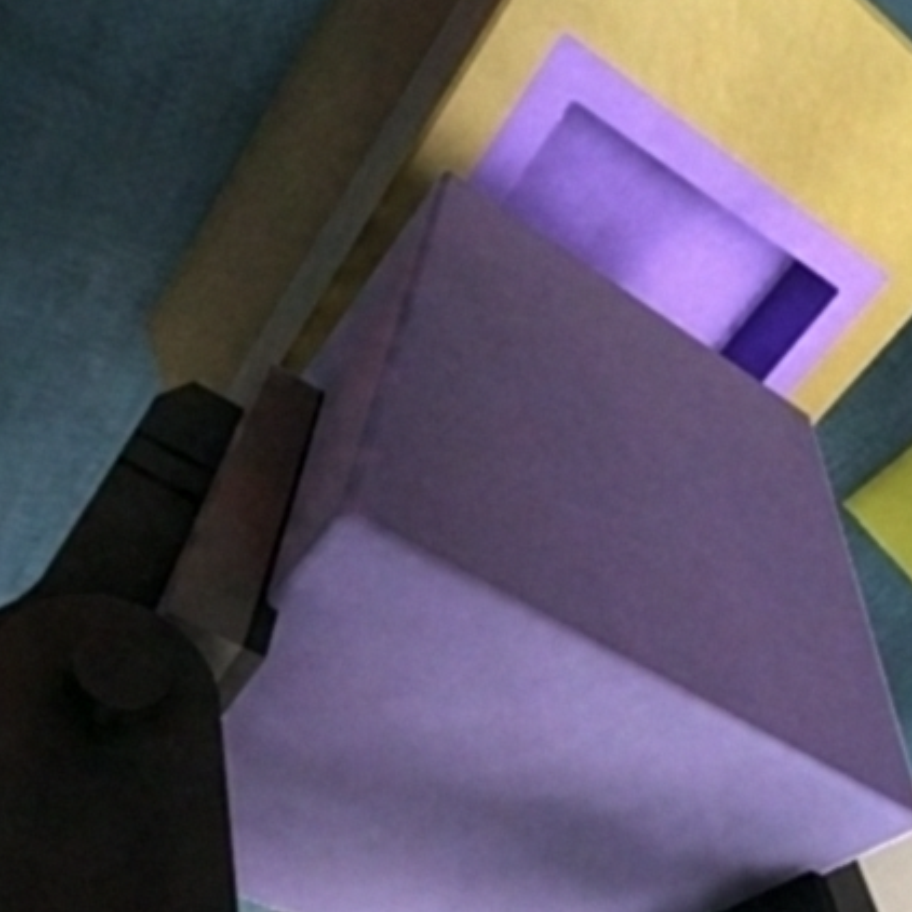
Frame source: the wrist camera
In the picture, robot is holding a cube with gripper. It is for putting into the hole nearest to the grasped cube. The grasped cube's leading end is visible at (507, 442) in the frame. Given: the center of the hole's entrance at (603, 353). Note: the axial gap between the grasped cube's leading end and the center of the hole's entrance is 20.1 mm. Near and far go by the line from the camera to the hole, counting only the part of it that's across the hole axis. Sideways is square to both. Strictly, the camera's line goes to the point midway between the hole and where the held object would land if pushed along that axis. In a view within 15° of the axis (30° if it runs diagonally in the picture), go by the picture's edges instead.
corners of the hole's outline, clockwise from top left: (572, 98), (841, 290), (627, 541), (358, 418)
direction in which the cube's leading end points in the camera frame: [0.10, -0.63, 0.77]
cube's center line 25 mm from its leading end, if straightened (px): (563, 575)
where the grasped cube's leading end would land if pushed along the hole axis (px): (475, 364)
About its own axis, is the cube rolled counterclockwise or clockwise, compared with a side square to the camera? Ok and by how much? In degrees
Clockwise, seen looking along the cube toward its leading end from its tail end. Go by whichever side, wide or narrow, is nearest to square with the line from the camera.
clockwise, 30°
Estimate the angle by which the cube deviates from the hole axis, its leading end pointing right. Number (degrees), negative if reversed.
18
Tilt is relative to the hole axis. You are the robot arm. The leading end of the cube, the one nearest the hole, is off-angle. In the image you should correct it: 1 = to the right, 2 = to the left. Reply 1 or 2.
2
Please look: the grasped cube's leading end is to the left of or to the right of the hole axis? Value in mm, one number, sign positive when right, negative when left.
-16.6
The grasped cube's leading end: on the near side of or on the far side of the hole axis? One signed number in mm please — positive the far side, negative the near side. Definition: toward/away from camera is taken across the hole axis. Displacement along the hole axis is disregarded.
-8.5
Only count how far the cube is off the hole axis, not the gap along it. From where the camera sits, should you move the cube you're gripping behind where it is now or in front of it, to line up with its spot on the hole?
Behind
